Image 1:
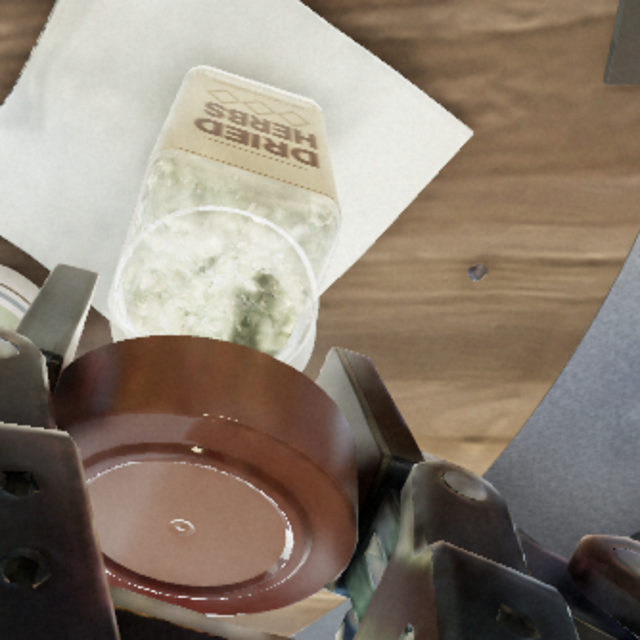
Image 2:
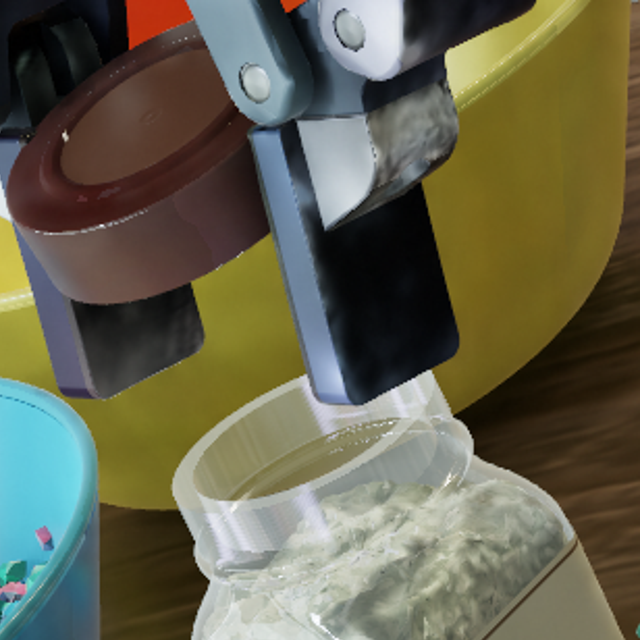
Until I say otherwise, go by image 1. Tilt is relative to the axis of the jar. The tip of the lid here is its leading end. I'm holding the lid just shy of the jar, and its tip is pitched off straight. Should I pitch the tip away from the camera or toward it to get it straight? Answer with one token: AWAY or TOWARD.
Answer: AWAY
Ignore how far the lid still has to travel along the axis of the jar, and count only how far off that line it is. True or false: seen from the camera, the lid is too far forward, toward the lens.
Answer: True
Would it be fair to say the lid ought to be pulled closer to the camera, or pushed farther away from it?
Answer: pushed
